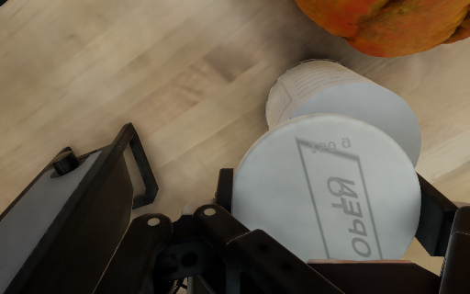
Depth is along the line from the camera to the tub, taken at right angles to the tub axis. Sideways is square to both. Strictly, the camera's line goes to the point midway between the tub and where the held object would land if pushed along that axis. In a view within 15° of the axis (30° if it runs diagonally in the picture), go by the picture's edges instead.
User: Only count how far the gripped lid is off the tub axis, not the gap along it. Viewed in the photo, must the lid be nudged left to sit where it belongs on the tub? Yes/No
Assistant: No
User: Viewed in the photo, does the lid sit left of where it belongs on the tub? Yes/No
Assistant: Yes
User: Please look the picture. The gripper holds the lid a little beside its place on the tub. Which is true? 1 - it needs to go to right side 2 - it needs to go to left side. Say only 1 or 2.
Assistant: 1
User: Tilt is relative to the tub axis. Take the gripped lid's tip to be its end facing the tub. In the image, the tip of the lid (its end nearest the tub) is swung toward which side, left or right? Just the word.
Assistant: left
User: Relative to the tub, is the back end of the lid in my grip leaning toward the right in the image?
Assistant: Yes
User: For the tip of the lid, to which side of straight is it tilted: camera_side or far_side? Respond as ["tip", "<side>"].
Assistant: ["tip", "far_side"]
